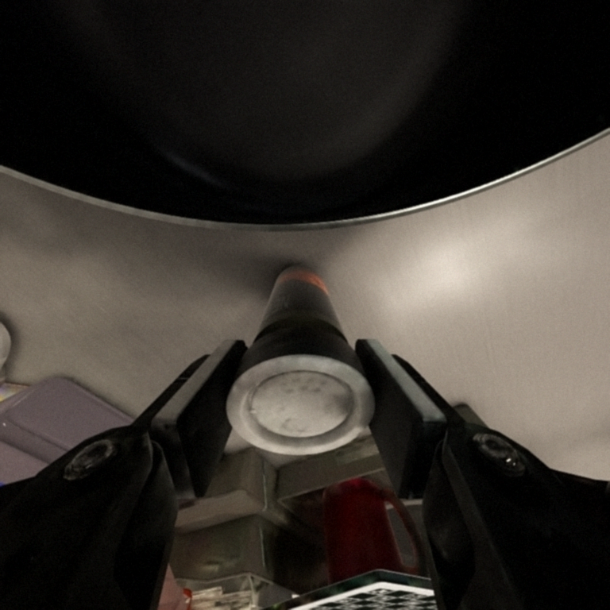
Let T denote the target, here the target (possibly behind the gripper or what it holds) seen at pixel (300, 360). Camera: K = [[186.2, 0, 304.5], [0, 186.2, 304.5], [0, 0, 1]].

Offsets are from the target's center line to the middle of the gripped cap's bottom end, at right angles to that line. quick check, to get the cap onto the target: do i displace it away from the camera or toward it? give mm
away from the camera, 3.2 mm

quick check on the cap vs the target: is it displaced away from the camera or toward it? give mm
toward the camera, 3.2 mm

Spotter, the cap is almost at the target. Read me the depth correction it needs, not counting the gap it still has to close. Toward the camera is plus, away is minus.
-3.2 mm

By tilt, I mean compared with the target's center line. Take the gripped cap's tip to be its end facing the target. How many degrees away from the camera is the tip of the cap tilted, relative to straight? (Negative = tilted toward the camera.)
-2°

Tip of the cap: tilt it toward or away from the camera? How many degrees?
Away, 2°
